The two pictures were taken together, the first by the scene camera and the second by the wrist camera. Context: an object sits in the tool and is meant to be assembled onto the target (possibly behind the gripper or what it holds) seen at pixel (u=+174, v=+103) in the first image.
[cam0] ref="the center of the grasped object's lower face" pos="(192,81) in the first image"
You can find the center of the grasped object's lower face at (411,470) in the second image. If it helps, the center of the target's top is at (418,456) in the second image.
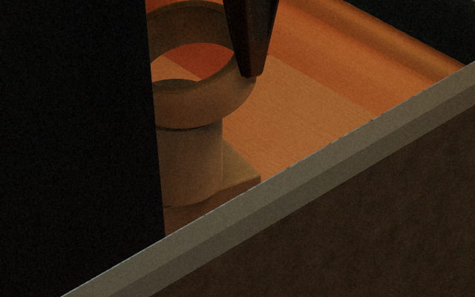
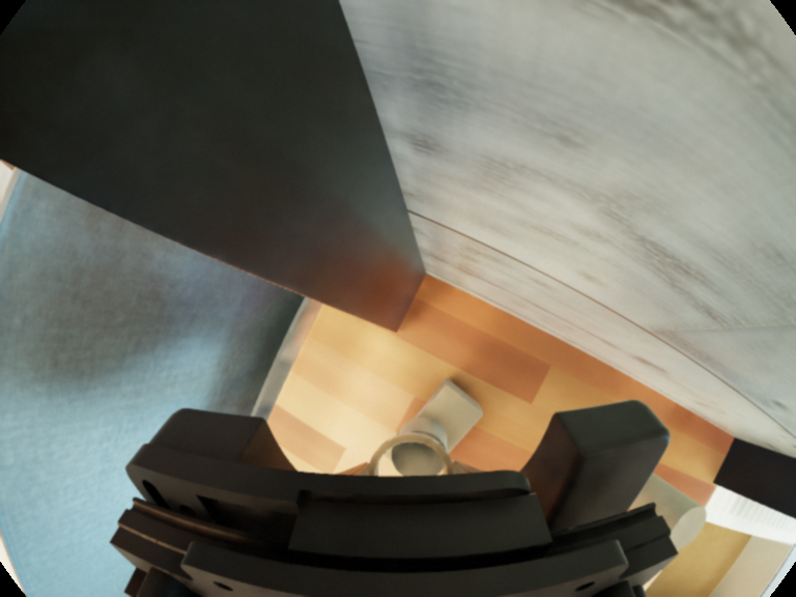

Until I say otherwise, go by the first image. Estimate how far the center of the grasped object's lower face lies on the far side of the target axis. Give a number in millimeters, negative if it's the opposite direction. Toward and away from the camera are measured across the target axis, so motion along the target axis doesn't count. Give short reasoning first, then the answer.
The first image: leading end at (192,81), target at (174,103)
The second image: leading end at (411,470), target at (418,456)
Let g be the gap along the axis, d the offset away from the first image's camera, and s the offset to the right in the first image
s ≈ 5.4 mm
In the first image it looks 6.8 mm out along the axis: 0.83 g + 0.56 d = 6.8
In the second image it looks -2.2 mm across the axis (right is positive): 0.55 d - 0.84 s = -2.2
Solving: g = 5.3 mm, d = 4.2 mm
Answer: 4.2

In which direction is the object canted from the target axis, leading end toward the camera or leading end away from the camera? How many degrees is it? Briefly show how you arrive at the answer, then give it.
Leading end at (192,81)
10 mm back along its center line: (185,57)
If it were straight, that would be at (191,53)
The difference has a component of 3.3 px toward the camera
At about 1.8 px/mm, that's 3.3 / 1.8 = 1.8 mm
Its back end leans asin(1.8 / 10) = 10° that way, so its leading end points away from the camera
Answer: away, 10°

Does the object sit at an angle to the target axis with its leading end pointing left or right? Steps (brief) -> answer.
Leading end at (192,81)
10 mm back along its center line: (185,57)
If it were straight, that would be at (191,53)
The difference has a component of 6.1 px left
At about 3.34 px/mm, that's 6.1 / 3.34 = 1.8 mm
Its back end leans asin(1.8 / 10) = 10° that way, so its leading end points right
Answer: right
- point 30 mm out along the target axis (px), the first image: (172,19)
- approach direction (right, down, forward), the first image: [0.00, 0.81, 0.58]
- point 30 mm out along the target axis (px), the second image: (413,481)
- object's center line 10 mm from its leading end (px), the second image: (411,474)
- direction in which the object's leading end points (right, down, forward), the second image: [0.04, 0.34, 0.94]
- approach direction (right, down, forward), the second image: [0.14, 0.10, 0.98]
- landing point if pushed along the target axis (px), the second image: (412,466)
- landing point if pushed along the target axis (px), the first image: (192,95)

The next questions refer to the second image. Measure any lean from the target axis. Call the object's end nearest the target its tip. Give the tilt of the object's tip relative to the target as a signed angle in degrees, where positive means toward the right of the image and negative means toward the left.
-3°

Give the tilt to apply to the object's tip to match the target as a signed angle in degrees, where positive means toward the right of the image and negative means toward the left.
+3°
